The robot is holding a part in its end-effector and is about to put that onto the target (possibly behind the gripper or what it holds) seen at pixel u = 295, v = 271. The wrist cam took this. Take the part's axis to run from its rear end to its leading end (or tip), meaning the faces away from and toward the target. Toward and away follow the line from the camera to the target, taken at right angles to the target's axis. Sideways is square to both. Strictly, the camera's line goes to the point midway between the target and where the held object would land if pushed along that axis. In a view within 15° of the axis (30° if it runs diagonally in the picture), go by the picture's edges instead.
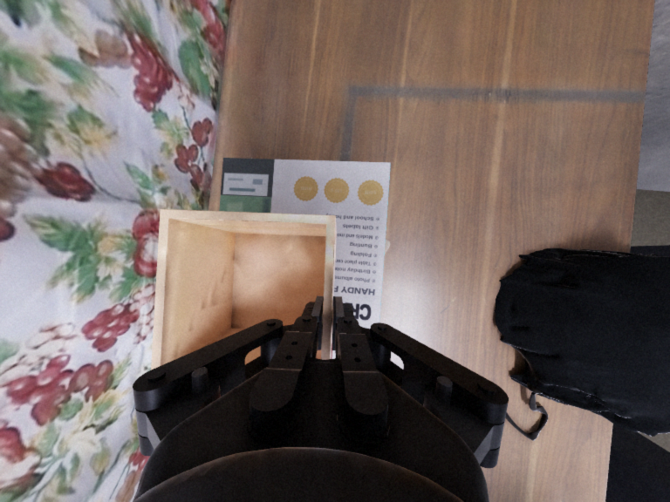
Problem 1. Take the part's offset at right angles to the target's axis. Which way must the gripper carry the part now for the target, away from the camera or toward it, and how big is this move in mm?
Toward the camera, 9.2 mm.

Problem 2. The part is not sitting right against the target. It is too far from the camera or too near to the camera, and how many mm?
Too far from the camera, by 9.2 mm.

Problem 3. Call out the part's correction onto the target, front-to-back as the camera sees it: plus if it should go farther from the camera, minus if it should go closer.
-9.2 mm

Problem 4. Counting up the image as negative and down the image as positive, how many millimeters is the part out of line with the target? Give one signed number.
+10.6 mm

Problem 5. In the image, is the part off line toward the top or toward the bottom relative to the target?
Toward the bottom

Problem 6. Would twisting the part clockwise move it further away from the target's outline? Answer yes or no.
No

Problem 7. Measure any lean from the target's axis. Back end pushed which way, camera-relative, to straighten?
Away from the camera.

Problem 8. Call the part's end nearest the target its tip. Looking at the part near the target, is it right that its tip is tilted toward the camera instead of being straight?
No

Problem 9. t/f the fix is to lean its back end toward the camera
false
